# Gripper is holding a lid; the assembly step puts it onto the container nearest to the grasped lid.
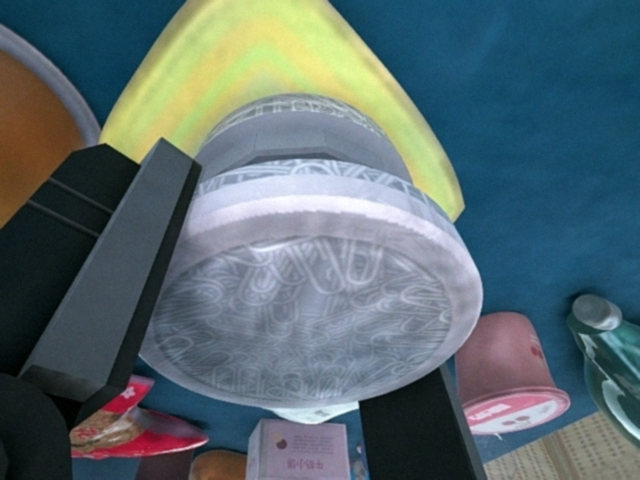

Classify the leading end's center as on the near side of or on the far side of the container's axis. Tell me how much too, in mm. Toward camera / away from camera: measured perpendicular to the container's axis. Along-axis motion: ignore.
5.8 mm to the near side

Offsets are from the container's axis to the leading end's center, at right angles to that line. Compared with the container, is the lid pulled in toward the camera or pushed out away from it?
Pulled in

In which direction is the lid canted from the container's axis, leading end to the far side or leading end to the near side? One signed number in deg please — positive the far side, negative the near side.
1

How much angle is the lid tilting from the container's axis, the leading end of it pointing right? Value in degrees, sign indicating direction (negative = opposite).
-1
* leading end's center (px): (304, 297)
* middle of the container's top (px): (300, 244)
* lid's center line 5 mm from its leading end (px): (305, 318)
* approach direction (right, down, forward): [-0.05, -0.70, 0.72]
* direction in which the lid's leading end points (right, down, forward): [-0.06, -0.68, 0.73]
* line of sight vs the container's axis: 45 deg
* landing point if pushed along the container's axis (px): (303, 227)
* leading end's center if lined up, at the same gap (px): (301, 313)
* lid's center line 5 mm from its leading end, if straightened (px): (305, 318)
